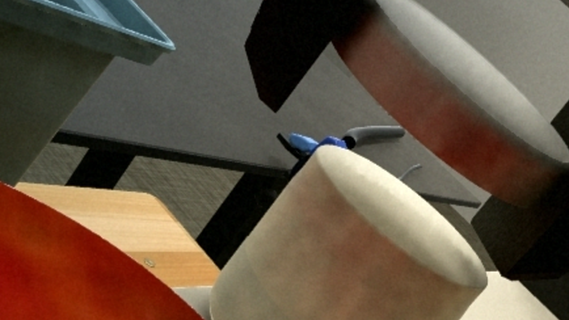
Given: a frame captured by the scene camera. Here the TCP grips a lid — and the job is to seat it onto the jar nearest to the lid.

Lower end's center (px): (436, 110)
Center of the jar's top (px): (405, 213)
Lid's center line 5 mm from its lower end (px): (456, 87)
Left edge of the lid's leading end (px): (332, 17)
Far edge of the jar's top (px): (418, 194)
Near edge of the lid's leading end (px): (410, 134)
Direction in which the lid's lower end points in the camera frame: [-0.63, 0.69, 0.36]
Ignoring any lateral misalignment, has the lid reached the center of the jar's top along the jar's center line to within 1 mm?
No
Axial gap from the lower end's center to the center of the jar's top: 19.0 mm
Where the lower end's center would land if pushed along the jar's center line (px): (365, 198)
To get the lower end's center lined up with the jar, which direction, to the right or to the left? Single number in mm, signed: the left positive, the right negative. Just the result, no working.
-7.0
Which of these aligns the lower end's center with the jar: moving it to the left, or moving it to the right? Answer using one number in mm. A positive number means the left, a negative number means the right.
-7.0
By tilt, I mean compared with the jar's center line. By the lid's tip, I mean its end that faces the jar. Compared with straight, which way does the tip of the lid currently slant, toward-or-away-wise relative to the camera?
Away from the camera
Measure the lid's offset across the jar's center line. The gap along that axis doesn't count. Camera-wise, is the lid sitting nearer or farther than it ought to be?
nearer
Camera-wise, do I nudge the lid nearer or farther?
farther
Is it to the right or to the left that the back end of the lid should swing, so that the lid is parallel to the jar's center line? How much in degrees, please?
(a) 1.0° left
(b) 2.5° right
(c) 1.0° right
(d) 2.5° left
d
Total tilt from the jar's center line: 5.8°
